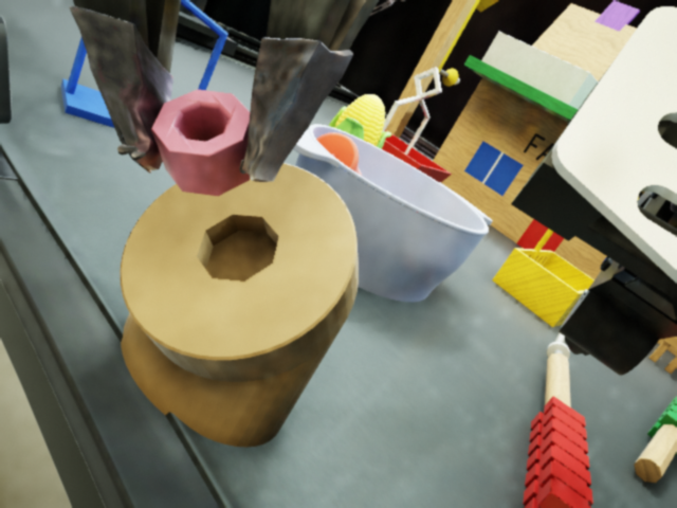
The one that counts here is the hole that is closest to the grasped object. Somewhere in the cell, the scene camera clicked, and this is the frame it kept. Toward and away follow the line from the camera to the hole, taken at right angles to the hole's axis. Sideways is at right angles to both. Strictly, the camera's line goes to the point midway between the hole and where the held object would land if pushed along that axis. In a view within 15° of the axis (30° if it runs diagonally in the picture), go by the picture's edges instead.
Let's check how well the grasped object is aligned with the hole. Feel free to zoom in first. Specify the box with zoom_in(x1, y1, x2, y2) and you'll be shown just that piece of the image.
zoom_in(110, 110, 350, 350)
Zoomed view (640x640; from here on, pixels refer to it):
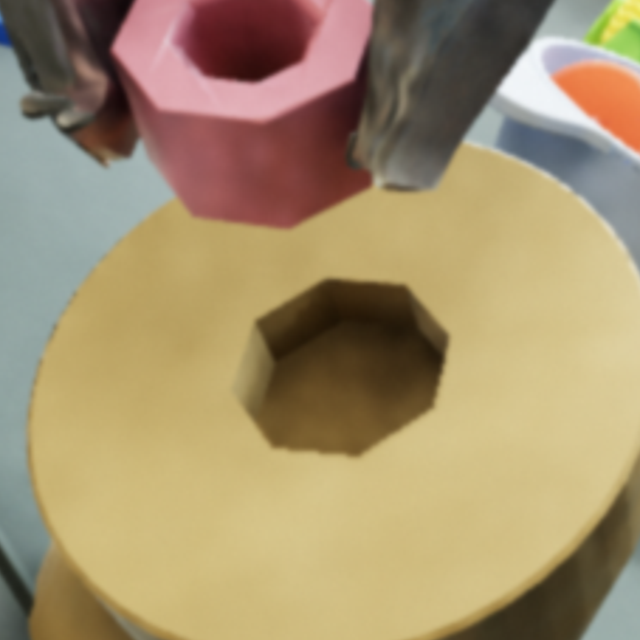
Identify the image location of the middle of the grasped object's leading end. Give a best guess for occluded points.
(273, 140)
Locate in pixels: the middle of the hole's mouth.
(341, 363)
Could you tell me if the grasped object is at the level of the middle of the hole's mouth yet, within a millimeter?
No
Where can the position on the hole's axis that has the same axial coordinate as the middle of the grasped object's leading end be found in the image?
(276, 204)
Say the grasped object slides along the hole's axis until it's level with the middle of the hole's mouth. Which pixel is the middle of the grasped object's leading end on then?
(336, 303)
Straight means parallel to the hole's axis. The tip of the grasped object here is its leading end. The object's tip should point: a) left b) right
b
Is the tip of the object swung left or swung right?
It's swung left.
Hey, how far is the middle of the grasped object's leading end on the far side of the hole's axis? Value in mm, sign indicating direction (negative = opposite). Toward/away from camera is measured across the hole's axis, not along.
7.4
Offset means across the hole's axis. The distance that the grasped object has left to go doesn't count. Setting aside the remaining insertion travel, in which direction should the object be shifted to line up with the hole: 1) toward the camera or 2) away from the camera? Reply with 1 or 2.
1
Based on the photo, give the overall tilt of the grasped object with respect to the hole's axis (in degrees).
5°
